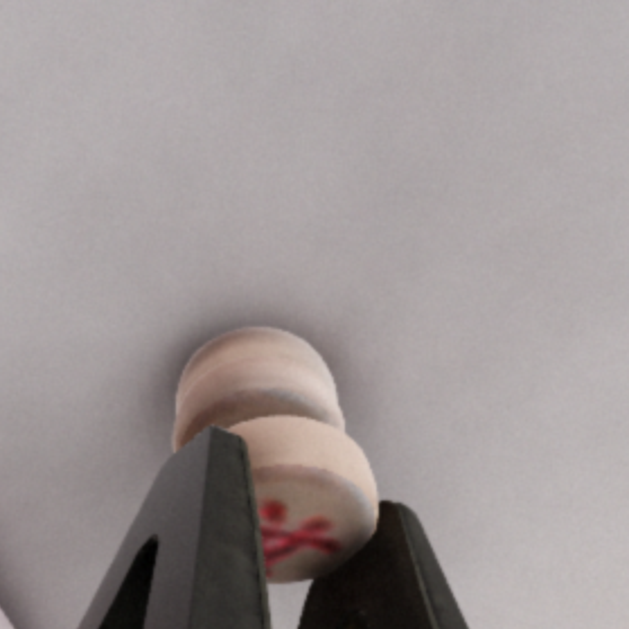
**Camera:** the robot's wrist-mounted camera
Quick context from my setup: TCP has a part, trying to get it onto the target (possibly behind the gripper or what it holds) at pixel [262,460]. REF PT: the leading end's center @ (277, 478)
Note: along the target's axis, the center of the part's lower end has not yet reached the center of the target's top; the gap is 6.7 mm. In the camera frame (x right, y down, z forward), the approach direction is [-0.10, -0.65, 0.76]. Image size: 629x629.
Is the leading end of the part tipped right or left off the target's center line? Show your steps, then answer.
Leading end at (277, 478)
10 mm back along its center line: (282, 533)
If it were straight, that would be at (284, 527)
The difference has a component of 3.4 px left
At about 7.54 px/mm, that's 3.4 / 7.54 = 0.5 mm
Its back end leans asin(0.5 / 10) = 3° that way, so its leading end points right
=> Right

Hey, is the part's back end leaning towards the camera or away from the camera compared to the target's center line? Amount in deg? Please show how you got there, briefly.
Leading end at (277, 478)
10 mm back along its center line: (282, 533)
If it were straight, that would be at (284, 527)
The difference has a component of 6.3 px away from the camera
At about 5.39 px/mm, that's 6.3 / 5.39 = 1.2 mm
Its back end leans asin(1.2 / 10) = 7° that way, so its leading end points towards the camera
=> 7° away

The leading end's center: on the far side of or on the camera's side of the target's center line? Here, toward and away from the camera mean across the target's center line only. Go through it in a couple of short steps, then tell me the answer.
Leading end at (277, 478), target at (262, 460)
Gap along the axis ≈ 6.7 mm
Pushed straight on, it lands at (273, 449)
Its miss has a component of 9.6 px towards the camera
Scale that way ≈ 5.22 px/mm
Offset = 9.6 / 5.22 = 1.8 mm
=> Camera's side

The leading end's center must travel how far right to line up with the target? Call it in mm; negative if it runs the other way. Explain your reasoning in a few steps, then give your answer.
Leading end at (277, 478), target at (262, 460)
Gap along the axis ≈ 6.7 mm
Pushed straight on, it lands at (273, 449)
Its miss has a component of 12.6 px right
Scale that way ≈ 6.67 px/mm
Offset = 12.6 / 6.67 = 1.9 mm
=> -1.9

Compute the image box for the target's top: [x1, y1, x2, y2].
[176, 389, 345, 522]

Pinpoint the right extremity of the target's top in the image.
(346, 449)

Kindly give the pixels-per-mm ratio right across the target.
6.6

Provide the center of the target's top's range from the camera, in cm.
11.2 cm
